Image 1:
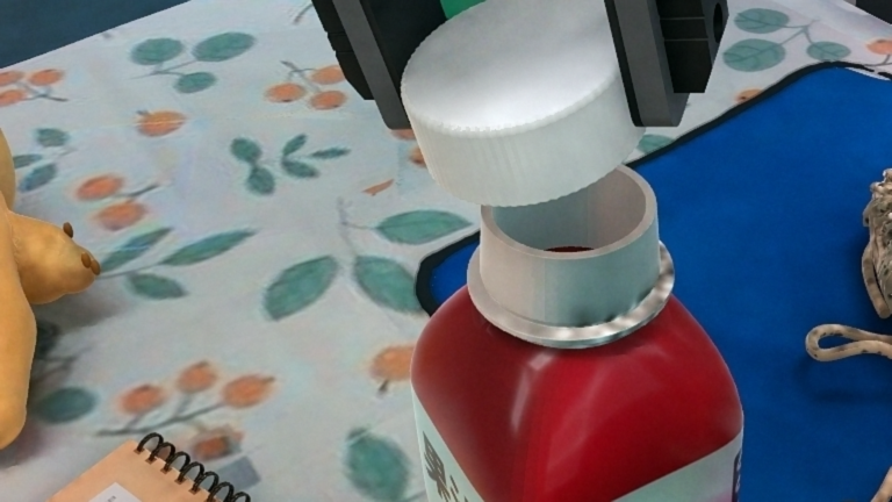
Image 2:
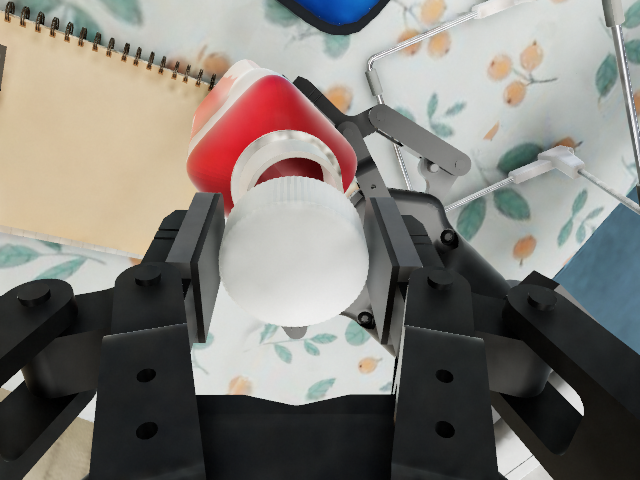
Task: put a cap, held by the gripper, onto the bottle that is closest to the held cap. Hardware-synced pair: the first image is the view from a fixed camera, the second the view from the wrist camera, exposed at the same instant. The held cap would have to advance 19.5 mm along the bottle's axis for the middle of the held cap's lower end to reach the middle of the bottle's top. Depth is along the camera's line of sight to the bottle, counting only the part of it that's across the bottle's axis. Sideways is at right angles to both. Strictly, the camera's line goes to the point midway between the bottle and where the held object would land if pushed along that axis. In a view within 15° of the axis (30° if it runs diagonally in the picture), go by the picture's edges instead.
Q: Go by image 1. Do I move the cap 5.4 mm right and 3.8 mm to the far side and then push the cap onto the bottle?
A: No. Swing the cap's tail end 12.2° right and 4.1° to the far side, pivoting on its leading end. Then make that move, and slide it straight on.
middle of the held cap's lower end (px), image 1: [536, 128]
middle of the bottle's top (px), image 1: [568, 203]
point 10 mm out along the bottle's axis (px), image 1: [567, 159]
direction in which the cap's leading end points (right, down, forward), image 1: [0.29, 0.70, 0.65]
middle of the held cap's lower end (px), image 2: [294, 239]
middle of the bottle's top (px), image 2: [295, 201]
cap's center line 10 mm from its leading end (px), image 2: [294, 257]
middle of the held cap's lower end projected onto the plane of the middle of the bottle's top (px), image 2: [283, 216]
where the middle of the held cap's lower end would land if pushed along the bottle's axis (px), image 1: [539, 216]
